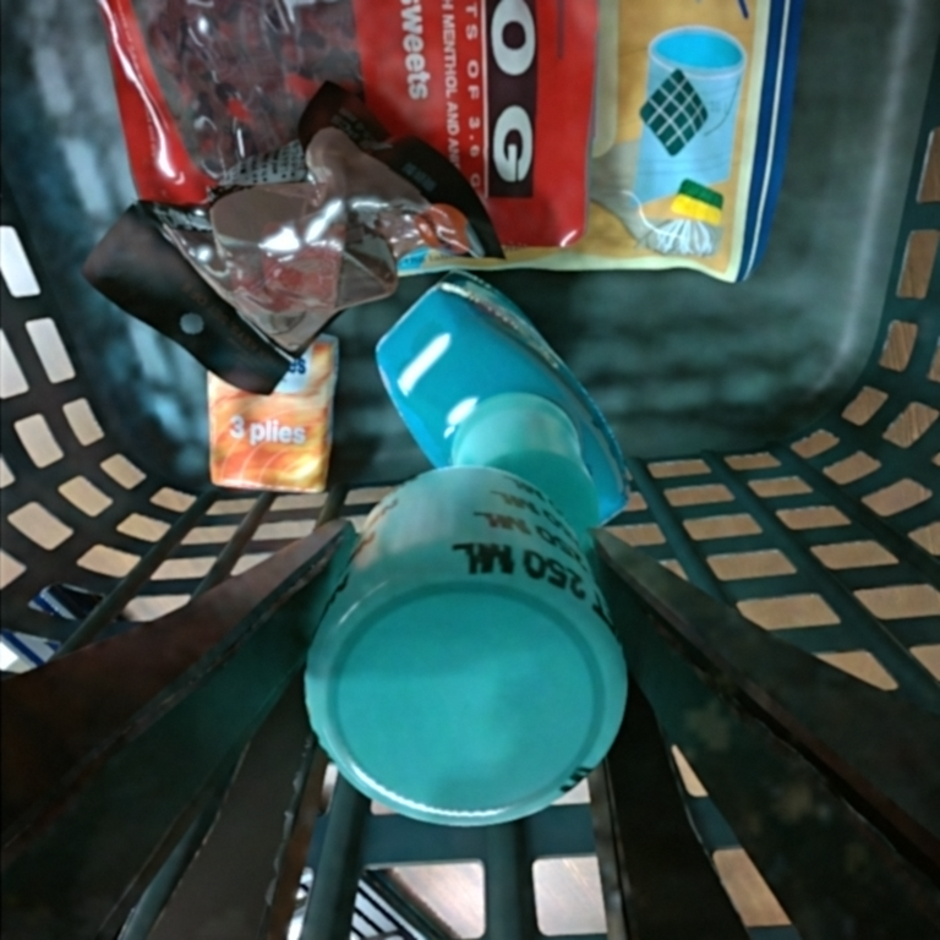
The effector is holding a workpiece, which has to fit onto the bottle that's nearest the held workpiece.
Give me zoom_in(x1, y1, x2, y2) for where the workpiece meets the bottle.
zoom_in(200, 430, 710, 940)
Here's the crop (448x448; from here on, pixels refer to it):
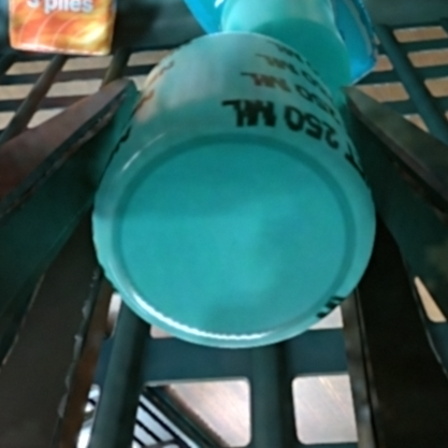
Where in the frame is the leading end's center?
(235, 124)
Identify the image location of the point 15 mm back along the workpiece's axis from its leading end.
(234, 174)
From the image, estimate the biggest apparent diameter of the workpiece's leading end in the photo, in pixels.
195
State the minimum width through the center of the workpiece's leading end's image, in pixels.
178
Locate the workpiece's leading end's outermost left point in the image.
(138, 132)
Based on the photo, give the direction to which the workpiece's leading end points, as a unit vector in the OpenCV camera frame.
[0.00, -0.25, 0.97]
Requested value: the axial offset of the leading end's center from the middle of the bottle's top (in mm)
10.8
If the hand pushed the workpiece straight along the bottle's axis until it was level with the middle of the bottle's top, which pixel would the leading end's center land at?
(235, 91)
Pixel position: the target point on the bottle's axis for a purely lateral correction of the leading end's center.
(295, 111)
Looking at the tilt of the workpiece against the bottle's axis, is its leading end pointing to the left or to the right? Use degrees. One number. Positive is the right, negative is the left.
-1.3
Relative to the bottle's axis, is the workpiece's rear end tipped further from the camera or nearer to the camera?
nearer
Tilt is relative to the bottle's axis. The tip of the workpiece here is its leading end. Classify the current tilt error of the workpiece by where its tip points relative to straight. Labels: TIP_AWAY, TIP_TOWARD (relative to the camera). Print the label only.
TIP_AWAY
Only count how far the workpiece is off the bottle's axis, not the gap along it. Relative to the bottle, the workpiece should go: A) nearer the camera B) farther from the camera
A
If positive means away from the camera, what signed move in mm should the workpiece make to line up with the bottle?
-1.6 mm
